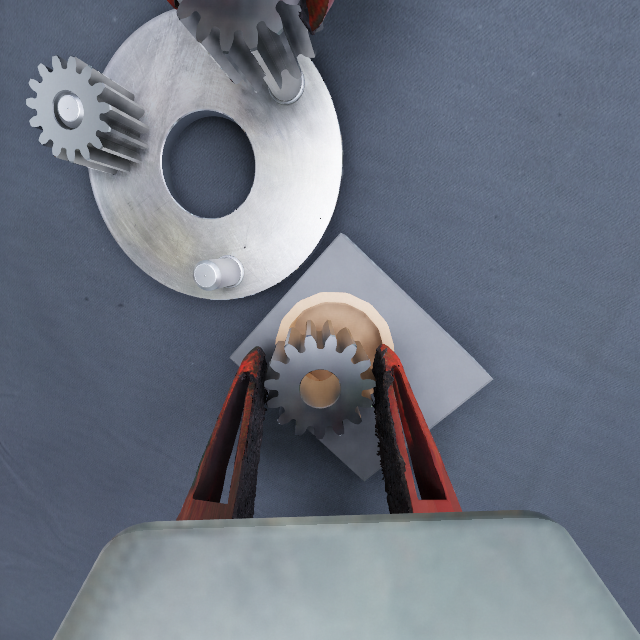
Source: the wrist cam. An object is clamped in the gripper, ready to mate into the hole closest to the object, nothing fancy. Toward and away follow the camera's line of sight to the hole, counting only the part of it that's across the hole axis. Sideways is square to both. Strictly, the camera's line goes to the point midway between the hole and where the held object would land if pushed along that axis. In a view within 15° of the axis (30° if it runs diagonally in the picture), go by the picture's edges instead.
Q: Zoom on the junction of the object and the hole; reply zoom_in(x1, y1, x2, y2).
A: zoom_in(200, 260, 420, 480)
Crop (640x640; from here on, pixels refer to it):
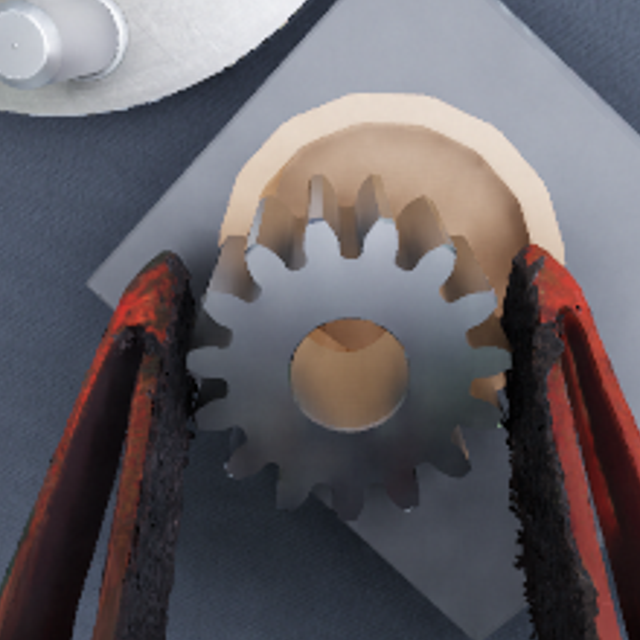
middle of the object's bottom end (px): (345, 305)
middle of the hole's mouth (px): (387, 263)
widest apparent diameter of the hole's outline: 288 px
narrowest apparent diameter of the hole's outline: 271 px
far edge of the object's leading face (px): (300, 423)
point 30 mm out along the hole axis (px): (361, 335)
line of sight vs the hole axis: 20°
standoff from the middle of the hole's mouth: 10.1 mm
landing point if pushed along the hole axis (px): (354, 283)
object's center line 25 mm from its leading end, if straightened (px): (314, 374)

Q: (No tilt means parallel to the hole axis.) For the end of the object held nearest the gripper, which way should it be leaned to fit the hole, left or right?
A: left

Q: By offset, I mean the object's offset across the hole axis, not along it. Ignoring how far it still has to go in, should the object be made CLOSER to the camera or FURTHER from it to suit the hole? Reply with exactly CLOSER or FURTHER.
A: CLOSER

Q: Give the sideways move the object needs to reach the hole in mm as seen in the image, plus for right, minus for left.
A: +3.8 mm

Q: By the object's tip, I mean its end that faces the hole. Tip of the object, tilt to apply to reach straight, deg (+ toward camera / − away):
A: 4°

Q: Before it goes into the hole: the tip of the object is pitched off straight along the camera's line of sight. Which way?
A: Away from the lens
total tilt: 10°
